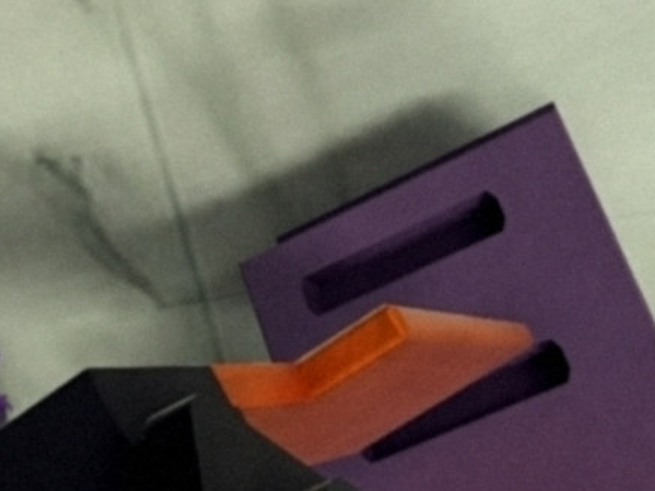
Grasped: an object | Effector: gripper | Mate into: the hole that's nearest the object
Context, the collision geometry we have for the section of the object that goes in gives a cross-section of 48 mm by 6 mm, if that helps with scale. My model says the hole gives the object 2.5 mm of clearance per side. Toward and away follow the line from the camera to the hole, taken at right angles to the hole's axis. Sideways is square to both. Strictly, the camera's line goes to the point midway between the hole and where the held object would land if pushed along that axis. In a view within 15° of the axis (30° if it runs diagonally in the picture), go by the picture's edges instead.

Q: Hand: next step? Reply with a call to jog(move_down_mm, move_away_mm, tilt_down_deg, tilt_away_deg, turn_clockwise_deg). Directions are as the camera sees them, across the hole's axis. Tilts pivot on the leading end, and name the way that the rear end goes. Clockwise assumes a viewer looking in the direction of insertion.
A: jog(0.2, -0.4, -8, 5, 8)
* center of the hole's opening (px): (458, 402)
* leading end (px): (435, 389)
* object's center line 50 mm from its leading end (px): (365, 397)
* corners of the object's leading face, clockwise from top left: (338, 432), (522, 319), (537, 343), (351, 456)
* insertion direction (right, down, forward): [0.38, 0.17, 0.91]
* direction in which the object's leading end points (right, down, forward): [0.36, 0.01, 0.93]
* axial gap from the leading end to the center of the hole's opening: 20.0 mm
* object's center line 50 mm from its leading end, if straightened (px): (361, 351)
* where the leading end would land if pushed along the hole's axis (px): (457, 401)
